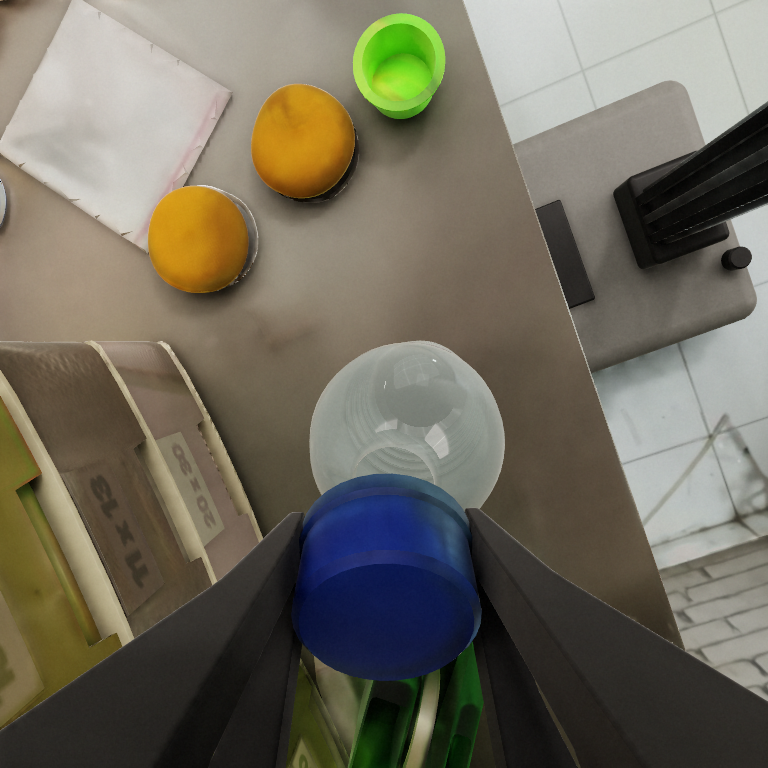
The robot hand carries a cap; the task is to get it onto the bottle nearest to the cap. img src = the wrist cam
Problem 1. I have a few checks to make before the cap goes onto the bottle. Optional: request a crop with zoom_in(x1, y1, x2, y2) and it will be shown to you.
zoom_in(230, 440, 550, 760)
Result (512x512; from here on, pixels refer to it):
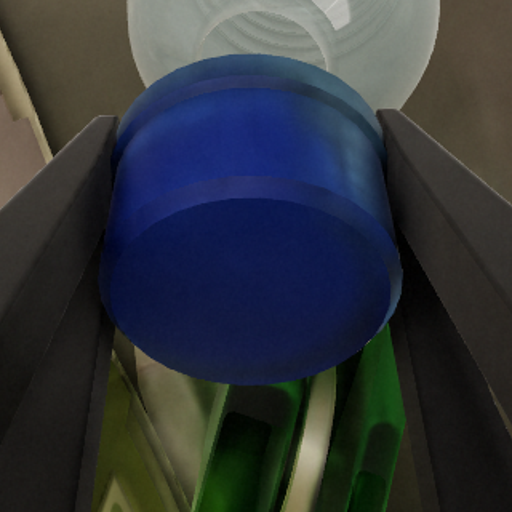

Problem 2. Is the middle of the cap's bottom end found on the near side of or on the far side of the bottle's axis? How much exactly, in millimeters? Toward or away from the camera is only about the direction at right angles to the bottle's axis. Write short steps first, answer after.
Leading end at x=249, y=163, bottle at x=259, y=78
Gap along the axis ≈ 51.4 mm
Pushed straight on, it lands at x=274, y=58
Its miss has a component of 23.0 px to the near side
Scale that way ≈ 5.1 px/mm
Offset = 23.0 / 5.1 = 4.5 mm
Final answer: near side, 4.5 mm

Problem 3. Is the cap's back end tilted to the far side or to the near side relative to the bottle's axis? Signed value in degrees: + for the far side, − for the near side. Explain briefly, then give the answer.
Leading end at x=249, y=163
20 mm back along its center line: x=250, y=298
If it were straight, that would be at x=231, y=236
The difference has a component of 62.7 px to the far side
At about 8.85 px/mm, that's 62.7 / 8.85 = 7.1 mm
Its back end leans asin(7.1 / 20) = 21° that way, so its leading end points to the near side
Final answer: 21

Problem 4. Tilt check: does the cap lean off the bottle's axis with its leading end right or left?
left

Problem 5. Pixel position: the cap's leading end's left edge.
x=113, y=143

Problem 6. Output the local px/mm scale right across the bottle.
5.2

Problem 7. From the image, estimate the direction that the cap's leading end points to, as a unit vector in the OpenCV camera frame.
[0.00, -0.47, 0.88]

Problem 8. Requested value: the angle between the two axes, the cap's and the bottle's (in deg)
24°
